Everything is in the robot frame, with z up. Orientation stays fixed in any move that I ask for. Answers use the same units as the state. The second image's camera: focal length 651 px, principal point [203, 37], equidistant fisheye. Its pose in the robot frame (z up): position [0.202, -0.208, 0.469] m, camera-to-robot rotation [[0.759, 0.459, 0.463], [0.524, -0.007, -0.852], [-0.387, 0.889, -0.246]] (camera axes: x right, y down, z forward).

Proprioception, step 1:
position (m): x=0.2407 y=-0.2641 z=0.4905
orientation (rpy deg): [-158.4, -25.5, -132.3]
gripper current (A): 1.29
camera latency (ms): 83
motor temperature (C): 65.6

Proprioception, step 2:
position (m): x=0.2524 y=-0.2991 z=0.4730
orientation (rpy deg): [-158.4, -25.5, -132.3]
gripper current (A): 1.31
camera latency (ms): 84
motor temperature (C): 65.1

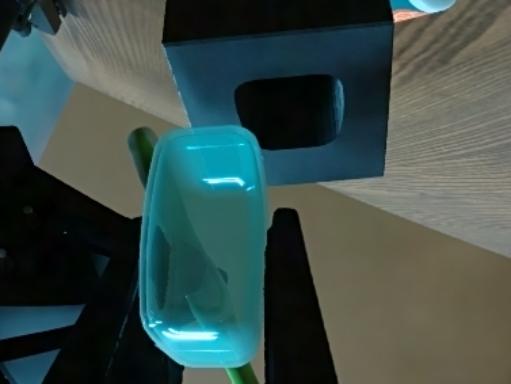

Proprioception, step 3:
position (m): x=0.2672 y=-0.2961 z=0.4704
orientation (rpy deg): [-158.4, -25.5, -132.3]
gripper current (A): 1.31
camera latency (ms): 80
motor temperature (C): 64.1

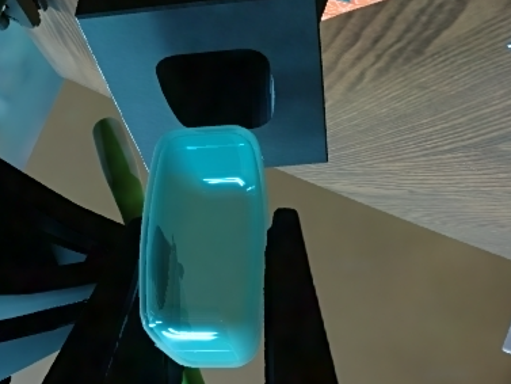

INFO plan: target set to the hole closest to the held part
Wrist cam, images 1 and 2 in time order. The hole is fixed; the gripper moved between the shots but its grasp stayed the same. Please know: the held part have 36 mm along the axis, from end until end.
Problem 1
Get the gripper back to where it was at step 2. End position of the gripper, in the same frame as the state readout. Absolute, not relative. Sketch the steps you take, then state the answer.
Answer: Now at x=0.2672 y=-0.2961 z=0.4704
Move by x=-0.0148 y=-0.0030 z=0.0026
x: 0.2672 - 0.0148 = 0.2524
y: -0.2961 - 0.0030 = -0.2991
z: 0.4704 + 0.0026 = 0.4730
Answer: x=0.2524 y=-0.2991 z=0.4730
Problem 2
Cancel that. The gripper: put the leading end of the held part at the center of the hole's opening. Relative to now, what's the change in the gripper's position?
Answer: x=-0.0021 y=-0.0032 z=-0.0105
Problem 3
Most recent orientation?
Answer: [-158.4, -25.5, -132.3]
